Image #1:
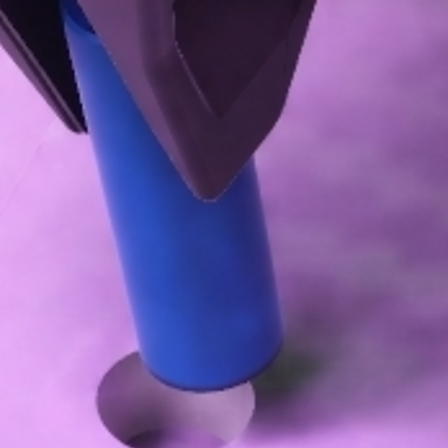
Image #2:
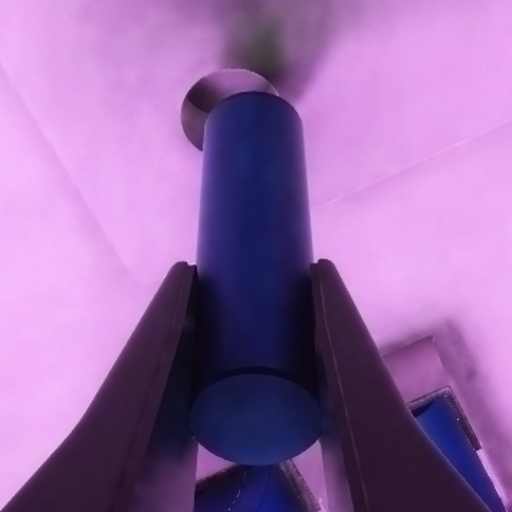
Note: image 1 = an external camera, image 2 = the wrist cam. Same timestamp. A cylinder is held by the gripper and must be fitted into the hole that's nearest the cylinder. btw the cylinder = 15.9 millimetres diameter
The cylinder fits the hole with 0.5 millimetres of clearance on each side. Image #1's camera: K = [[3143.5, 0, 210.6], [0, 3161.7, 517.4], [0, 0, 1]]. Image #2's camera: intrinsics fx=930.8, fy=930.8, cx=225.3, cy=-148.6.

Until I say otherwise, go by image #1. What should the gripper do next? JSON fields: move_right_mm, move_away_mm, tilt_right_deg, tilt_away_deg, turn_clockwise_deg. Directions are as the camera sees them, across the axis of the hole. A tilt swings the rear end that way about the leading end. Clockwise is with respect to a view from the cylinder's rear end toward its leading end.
{"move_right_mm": -4.0, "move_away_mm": 0.2, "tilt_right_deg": 9, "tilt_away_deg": 1, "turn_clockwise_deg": 0}

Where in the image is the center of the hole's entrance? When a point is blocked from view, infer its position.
x=175, y=399

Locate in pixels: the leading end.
x=212, y=341

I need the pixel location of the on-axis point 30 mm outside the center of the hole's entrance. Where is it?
x=176, y=196

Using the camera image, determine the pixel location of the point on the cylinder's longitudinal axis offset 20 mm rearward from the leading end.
x=185, y=208

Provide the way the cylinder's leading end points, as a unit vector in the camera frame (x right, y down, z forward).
[0.14, 0.64, 0.75]

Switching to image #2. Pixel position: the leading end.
x=253, y=129

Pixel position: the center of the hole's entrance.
x=231, y=114

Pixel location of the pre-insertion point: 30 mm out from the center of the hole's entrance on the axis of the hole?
x=247, y=229

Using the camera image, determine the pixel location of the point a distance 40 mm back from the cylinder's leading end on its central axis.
x=255, y=346

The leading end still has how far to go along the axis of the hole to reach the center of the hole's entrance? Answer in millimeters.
9 mm

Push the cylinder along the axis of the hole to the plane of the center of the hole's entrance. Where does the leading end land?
x=248, y=99

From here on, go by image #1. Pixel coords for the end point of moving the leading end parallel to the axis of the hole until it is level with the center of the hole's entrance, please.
x=211, y=400

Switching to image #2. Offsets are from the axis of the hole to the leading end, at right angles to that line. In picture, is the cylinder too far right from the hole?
Yes

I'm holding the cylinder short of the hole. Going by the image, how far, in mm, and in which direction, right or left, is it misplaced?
3 mm, right
